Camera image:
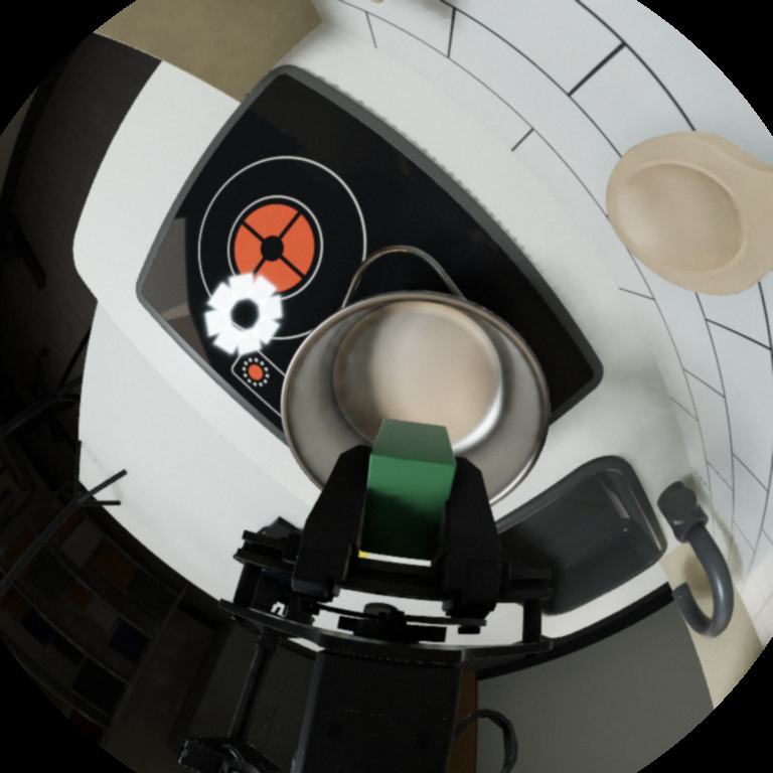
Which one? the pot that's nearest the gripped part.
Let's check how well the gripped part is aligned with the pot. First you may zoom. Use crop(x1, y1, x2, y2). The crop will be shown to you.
crop(200, 180, 650, 630)
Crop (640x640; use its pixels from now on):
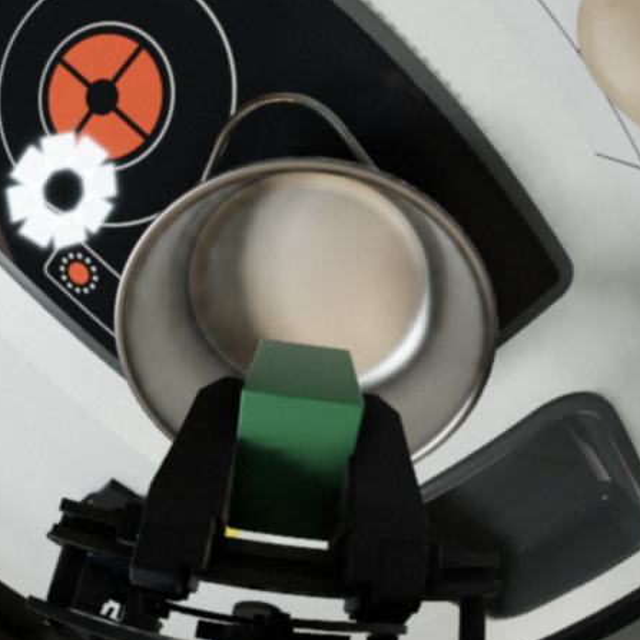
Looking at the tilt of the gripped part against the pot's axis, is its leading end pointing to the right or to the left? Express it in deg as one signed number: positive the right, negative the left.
-1
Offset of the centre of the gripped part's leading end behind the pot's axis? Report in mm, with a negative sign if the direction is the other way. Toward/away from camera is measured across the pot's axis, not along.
8.4
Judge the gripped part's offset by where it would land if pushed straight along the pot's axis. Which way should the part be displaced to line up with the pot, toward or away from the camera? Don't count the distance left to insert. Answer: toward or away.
toward
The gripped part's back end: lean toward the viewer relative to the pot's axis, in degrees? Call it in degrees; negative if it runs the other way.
14
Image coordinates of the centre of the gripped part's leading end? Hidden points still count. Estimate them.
(296, 404)
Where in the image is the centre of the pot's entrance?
(302, 362)
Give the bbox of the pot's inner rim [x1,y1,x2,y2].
[121, 168, 488, 487]
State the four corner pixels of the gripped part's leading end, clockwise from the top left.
(261, 337), (350, 349), (328, 463), (247, 452)
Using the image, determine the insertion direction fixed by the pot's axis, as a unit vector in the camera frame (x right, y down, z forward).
[0.12, -0.42, 0.90]
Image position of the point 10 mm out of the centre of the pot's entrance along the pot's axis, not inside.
(301, 381)
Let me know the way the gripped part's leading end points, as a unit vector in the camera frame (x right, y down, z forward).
[0.10, -0.18, 0.98]
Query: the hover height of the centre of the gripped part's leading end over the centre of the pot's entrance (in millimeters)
10.2 mm
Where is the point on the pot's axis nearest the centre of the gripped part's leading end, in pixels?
(300, 382)
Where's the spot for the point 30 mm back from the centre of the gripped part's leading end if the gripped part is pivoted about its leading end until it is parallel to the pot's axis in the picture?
(288, 480)
